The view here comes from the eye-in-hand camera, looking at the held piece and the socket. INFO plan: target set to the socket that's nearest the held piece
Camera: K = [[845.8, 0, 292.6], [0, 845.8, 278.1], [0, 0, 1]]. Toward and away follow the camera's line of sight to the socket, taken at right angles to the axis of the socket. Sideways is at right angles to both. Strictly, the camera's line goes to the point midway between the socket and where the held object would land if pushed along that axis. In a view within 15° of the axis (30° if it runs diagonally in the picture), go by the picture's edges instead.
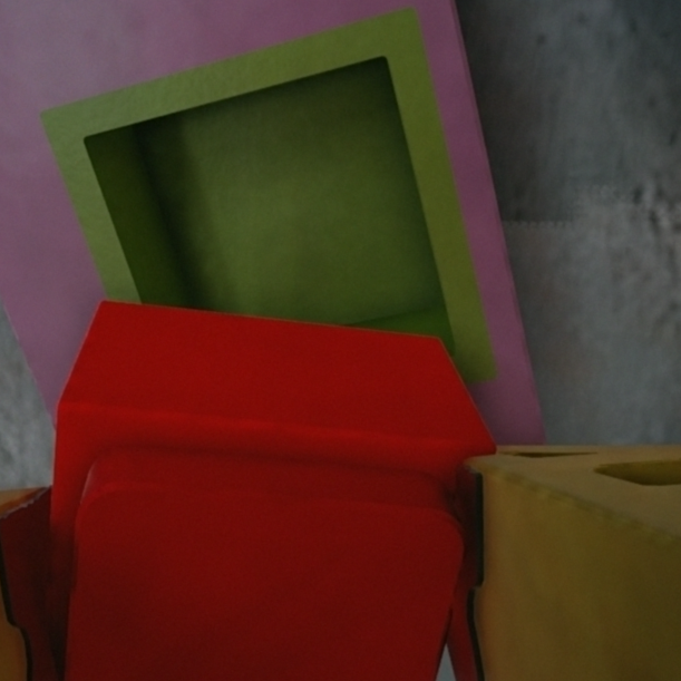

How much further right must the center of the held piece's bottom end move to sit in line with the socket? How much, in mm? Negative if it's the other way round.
-6.3
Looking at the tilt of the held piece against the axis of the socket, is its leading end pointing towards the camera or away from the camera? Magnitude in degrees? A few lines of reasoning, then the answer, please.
Leading end at (252, 465)
20 mm back along its center line: (255, 613)
If it were straight, that would be at (202, 613)
The difference has a component of 16.2 px towards the camera
At about 10.2 px/mm, that's 16.2 / 10.2 = 1.6 mm
Its rear end leans asin(1.6 / 20) = 5° that way, so its leading end points away from the camera
Final answer: 5° away
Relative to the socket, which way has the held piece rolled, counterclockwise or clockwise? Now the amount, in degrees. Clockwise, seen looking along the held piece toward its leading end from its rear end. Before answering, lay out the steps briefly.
Across its leading end, its midline runs from (88, 450) to (409, 480)
Matched to the socket, that would run from (98, 508) to (407, 422)
So it's rolled about 24° clockwise
Final answer: 24° clockwise
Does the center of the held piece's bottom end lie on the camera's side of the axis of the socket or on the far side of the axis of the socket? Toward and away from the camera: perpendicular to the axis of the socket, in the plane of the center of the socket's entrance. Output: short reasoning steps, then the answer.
Leading end at (252, 465), socket at (272, 247)
Gap along the axis ≈ 13.6 mm
Pushed straight in, it lands at (274, 398)
Its miss has a component of 138.2 px away from the camera
Scale that way ≈ 8.29 px/mm
Offset = 138.2 / 8.29 = 16.7 mm
Final answer: far side
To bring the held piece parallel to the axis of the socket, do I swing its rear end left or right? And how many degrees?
11° left
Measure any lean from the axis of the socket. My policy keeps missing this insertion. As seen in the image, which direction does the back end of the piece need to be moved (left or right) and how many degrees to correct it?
Left, 11 degrees
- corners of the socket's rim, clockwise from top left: (81, 137), (386, 54), (457, 355), (178, 406)
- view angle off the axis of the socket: 21°
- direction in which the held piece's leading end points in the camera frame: [-0.06, -0.35, 0.93]
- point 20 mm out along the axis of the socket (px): (232, 325)
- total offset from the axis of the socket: 17.8 mm
